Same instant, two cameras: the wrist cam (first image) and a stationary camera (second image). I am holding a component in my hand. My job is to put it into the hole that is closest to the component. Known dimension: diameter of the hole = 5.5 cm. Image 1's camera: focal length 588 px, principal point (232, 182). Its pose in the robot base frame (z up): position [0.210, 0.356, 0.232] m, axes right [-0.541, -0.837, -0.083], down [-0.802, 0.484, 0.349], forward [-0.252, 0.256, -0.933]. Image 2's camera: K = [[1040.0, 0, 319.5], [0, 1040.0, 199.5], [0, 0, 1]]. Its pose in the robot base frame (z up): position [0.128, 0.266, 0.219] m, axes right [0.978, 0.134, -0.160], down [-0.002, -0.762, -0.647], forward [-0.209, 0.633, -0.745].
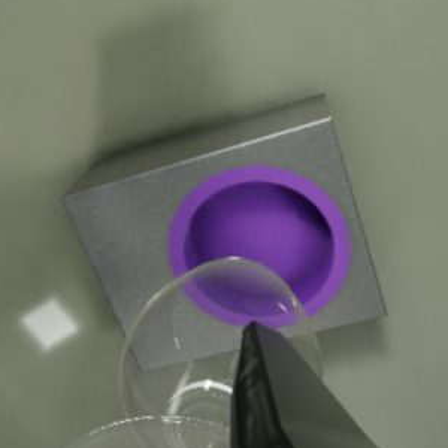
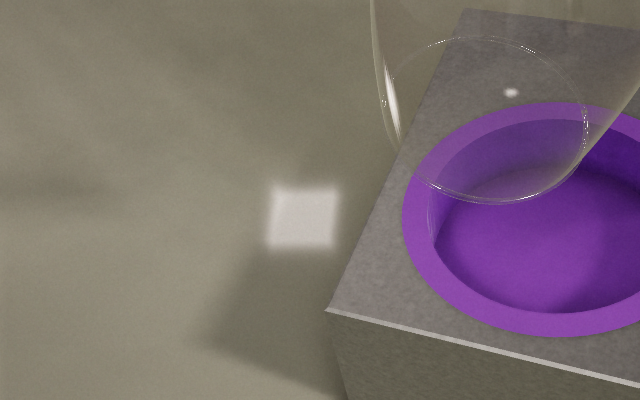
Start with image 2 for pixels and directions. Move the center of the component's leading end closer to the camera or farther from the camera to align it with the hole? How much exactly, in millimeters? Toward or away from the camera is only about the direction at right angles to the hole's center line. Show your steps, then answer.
Image 2: leading end at (484, 117), hole at (552, 208)
Image 1: leading end at (234, 319), hole at (258, 251)
Let g be the gap along the axis, d the offset away from image 2's camera, and s the offset to the right in image 2
s ≈ -14.5 mm
In image 2 it looks 20.7 mm out along the axis: 0.64 g + 0.77 d + 0.04 s = 20.7
In image 1 it looks -6.4 mm across the axis (right is positive): -0.78 d - 0.62 s = -6.4
Solving: g = 9.5 mm, d = 19.7 mm
=> 19.7 mm closer
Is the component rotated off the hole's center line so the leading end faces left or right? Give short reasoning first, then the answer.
Leading end at (484, 117)
30 mm back along its center line: (508, 28)
If it were straight, that would be at (477, 13)
The difference has a component of 30.7 px right
At about 4.98 px/mm, that's 30.7 / 4.98 = 6.2 mm
Its rear end leans asin(6.2 / 30) = 12° that way, so its leading end points left
=> left
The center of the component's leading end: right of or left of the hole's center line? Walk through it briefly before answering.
Leading end at (484, 117), hole at (552, 208)
Gap along the axis ≈ 9.4 mm
Pushed straight in, it lands at (485, 145)
Its miss has a component of 65.2 px left
Scale that way ≈ 4.5 px/mm
Offset = 65.2 / 4.5 = 14.5 mm
=> left
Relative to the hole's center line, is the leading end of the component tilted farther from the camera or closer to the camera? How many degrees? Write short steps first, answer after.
If it were straight, the component would be seen about 45° from end-on
It's seen about 38° from end-on
Its rear end leans 45 - 38 = 7° closer to the camera, so its leading end points farther from the camera
=> 7° farther
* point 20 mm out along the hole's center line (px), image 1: (255, 279)
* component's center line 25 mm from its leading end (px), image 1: (227, 346)
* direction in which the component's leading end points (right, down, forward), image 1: [0.08, -0.11, 0.99]
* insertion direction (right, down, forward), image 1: [0.08, -0.35, 0.93]
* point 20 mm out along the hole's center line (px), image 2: (553, 146)
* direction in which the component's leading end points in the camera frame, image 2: [-0.03, 0.53, 0.85]
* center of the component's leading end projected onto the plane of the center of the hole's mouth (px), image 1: (236, 305)
